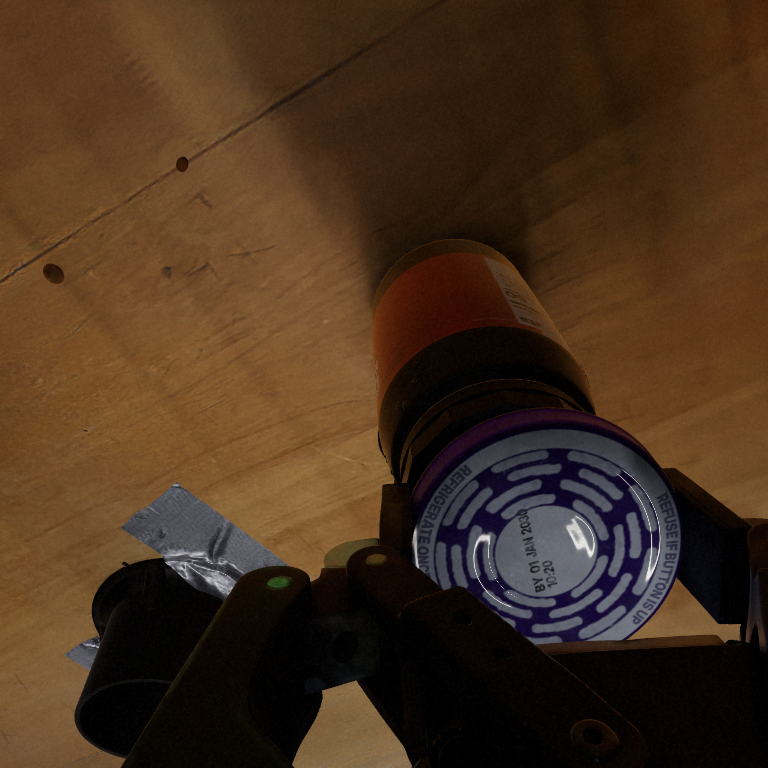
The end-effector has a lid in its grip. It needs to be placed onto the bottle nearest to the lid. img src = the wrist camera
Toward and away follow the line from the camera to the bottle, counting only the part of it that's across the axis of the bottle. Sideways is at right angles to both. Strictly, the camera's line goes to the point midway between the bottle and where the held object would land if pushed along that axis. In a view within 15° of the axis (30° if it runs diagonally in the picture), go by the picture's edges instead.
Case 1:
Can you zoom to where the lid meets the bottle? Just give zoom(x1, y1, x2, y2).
zoom(270, 280, 710, 720)
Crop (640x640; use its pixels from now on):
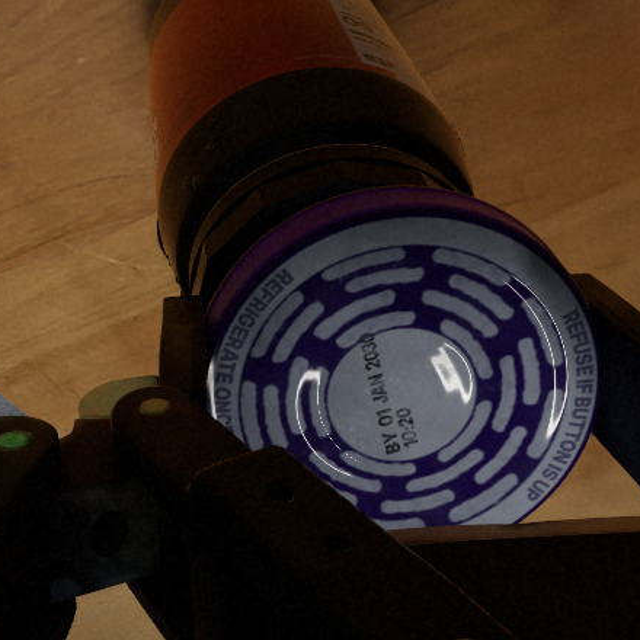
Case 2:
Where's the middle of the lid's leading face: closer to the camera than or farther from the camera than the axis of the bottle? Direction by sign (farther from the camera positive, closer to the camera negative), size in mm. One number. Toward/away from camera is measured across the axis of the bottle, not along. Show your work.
Leading end at (388, 370), bottle at (346, 309)
Gap along the axis ≈ 22.1 mm
Pushed straight on, it lands at (358, 287)
Its miss has a component of 17.0 px closer to the camera
Scale that way ≈ 3.92 px/mm
Offset = 17.0 / 3.92 = 4.3 mm
So: -4.3
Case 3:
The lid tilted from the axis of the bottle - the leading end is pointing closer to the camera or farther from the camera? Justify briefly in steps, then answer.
Leading end at (388, 370)
10 mm back along its center line: (404, 401)
If it were straight, that would be at (404, 414)
The difference has a component of 10.7 px closer to the camera
At about 4.33 px/mm, that's 10.7 / 4.33 = 2.5 mm
Its tail end leans asin(2.5 / 10) = 14° that way, so its leading end points farther from the camera
So: Farther
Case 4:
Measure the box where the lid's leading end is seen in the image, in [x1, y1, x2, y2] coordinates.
[193, 184, 584, 534]
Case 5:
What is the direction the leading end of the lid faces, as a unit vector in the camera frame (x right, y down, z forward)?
[-0.01, -0.27, 0.96]
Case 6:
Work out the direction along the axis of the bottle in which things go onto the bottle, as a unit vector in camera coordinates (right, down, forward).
[-0.04, -0.50, 0.86]
